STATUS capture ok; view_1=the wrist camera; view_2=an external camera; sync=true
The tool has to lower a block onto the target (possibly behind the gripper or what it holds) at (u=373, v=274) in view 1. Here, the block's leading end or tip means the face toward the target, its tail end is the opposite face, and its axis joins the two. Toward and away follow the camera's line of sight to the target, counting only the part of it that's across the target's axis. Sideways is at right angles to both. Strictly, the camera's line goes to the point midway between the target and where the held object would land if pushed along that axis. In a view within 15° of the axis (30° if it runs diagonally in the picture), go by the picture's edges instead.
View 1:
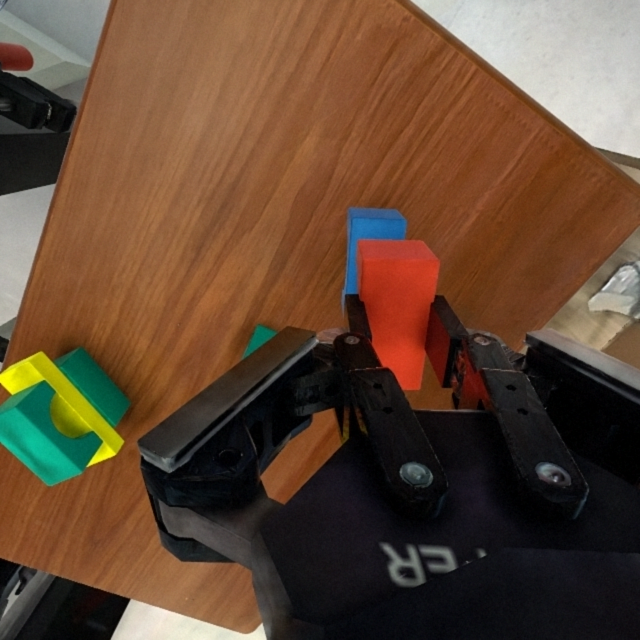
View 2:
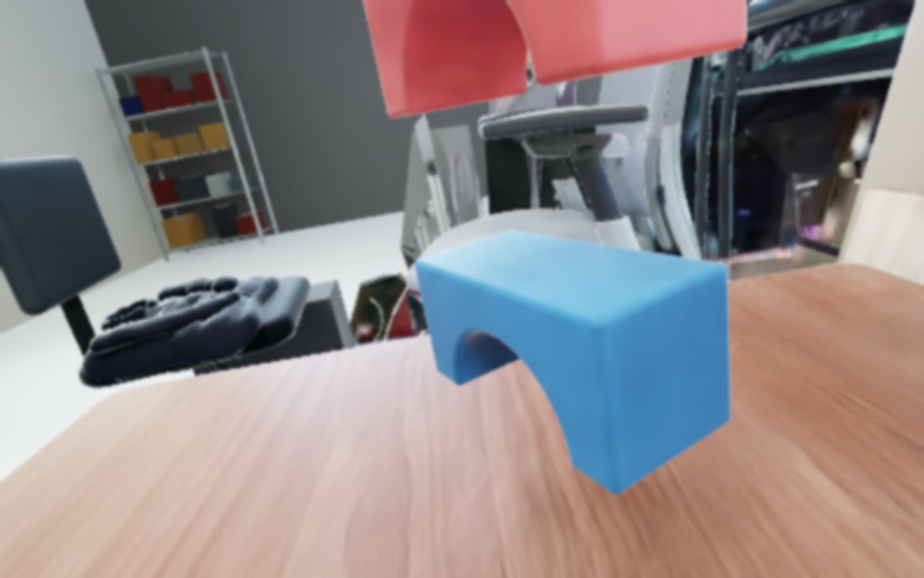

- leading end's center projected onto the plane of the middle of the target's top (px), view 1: (375, 278)
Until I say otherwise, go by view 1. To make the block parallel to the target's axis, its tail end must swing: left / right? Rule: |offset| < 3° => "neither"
neither
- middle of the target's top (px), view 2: (541, 260)
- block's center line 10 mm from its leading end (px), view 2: (523, 27)
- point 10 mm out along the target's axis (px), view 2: (534, 210)
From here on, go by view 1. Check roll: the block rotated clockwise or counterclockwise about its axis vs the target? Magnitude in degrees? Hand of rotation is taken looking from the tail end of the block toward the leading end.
counterclockwise, 1°
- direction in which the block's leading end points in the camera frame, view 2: [0.18, 0.93, 0.32]
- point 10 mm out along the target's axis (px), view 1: (376, 281)
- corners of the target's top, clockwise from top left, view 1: (351, 217), (408, 219), (393, 325), (343, 323)
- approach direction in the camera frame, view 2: [0.18, 0.93, 0.31]
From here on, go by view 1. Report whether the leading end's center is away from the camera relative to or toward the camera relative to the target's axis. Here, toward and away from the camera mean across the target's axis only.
away
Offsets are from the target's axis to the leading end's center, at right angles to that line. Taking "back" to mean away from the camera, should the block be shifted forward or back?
forward
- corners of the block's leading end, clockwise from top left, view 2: (387, 120), (597, 74), (750, 45), (500, 98)
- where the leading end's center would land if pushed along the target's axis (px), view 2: (553, 260)
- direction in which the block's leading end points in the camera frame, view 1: [0.01, -0.44, 0.90]
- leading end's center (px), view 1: (384, 301)
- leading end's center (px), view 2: (531, 90)
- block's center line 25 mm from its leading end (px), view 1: (392, 325)
